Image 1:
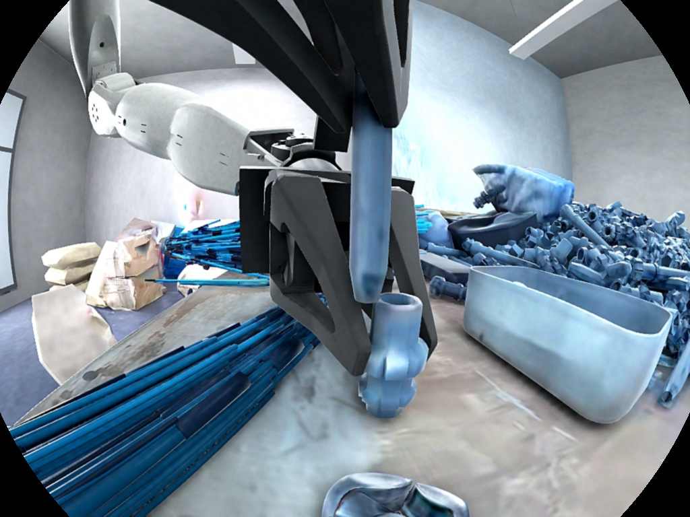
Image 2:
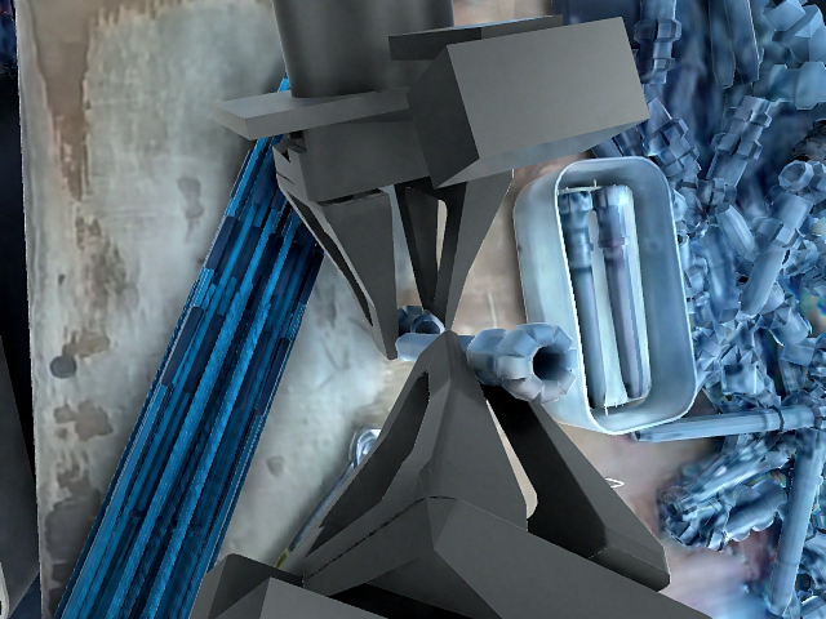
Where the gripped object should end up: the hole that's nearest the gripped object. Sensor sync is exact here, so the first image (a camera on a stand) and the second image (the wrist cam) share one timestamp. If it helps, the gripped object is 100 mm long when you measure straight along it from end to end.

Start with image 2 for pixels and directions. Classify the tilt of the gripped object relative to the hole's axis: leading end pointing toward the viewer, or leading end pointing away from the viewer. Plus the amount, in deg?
0°
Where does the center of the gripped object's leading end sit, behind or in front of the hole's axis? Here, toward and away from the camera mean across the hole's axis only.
In front
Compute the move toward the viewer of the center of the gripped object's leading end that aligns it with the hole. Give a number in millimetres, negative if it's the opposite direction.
-10
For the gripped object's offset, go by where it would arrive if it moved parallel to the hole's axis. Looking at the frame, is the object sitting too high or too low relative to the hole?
Too low
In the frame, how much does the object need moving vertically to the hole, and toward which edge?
5 mm, toward the top edge
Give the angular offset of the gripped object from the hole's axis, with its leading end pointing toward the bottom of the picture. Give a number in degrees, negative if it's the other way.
-1
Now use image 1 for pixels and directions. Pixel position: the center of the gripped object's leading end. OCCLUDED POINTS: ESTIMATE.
[366, 299]
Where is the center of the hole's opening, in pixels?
[397, 299]
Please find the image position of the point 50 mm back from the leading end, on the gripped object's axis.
[372, 117]
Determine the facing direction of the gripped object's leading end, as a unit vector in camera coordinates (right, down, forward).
[-0.03, 0.98, 0.18]
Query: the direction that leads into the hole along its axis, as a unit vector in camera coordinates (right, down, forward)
[-0.03, 0.99, 0.16]
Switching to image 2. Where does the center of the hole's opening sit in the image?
[427, 333]
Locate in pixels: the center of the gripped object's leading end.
[404, 345]
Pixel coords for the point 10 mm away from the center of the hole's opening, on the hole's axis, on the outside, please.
[437, 333]
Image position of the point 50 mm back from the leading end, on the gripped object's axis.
[457, 351]
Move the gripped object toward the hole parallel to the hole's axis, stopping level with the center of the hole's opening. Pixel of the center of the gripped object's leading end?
[402, 345]
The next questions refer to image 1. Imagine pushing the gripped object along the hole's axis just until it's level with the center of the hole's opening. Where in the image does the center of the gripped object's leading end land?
[366, 303]
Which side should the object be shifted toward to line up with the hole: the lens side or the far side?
the far side
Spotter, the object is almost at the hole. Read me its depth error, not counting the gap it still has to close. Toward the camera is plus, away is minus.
+6 mm
